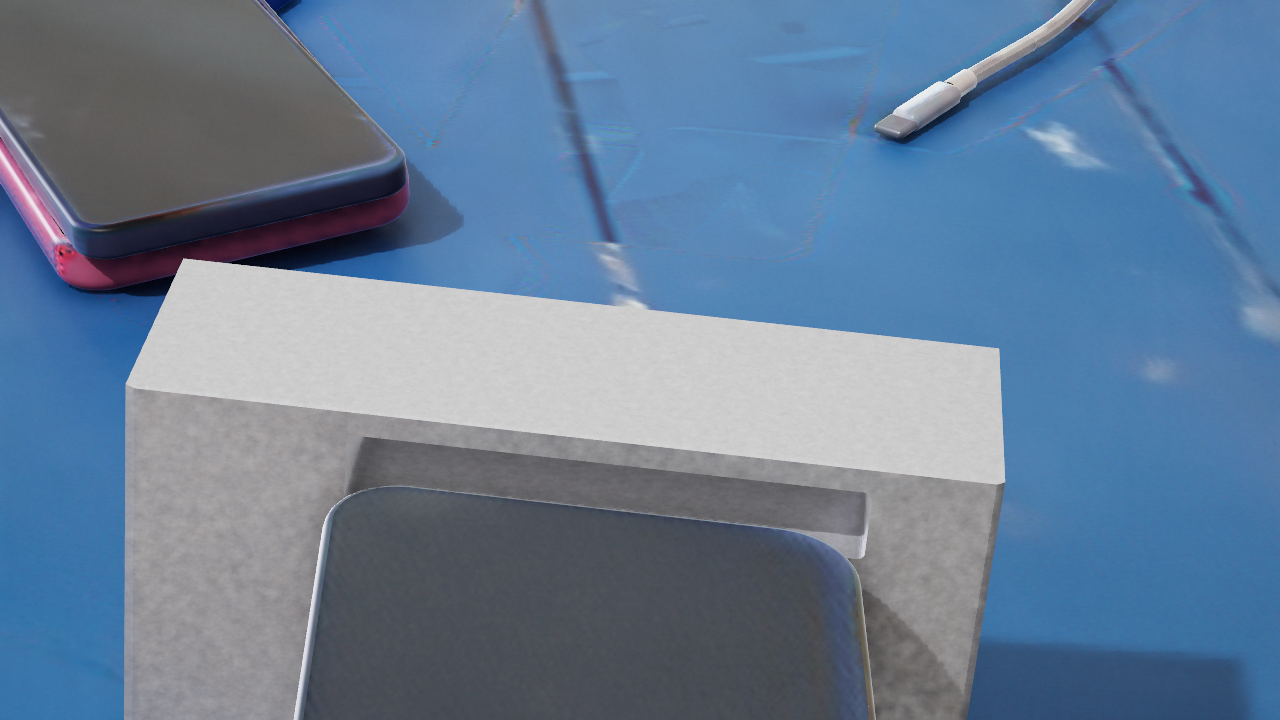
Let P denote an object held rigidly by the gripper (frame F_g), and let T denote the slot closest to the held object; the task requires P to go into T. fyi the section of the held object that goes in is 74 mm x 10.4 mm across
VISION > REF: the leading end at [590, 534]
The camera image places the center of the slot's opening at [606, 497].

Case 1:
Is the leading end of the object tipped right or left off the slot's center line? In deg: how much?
Left, 5°
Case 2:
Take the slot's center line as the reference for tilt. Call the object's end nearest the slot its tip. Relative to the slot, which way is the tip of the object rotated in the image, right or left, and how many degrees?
Left, 5 degrees
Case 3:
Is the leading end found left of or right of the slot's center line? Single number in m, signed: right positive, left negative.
-0.0013
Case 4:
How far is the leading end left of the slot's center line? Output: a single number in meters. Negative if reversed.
0.0013
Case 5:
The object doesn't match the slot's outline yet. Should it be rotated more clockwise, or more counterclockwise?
It should be rotated more counterclockwise.
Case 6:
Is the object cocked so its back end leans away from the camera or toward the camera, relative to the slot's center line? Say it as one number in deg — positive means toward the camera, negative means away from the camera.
-1
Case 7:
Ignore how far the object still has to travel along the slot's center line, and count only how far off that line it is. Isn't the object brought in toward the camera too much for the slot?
No
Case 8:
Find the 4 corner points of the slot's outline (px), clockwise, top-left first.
[346, 434], [873, 493], [863, 559], [343, 501]
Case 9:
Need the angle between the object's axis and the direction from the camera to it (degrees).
34°
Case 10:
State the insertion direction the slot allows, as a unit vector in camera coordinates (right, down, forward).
[0.08, -0.47, 0.88]
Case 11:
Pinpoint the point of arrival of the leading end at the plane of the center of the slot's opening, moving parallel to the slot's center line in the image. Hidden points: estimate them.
[595, 505]
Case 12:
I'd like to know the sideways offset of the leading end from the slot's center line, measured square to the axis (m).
0.0021 m
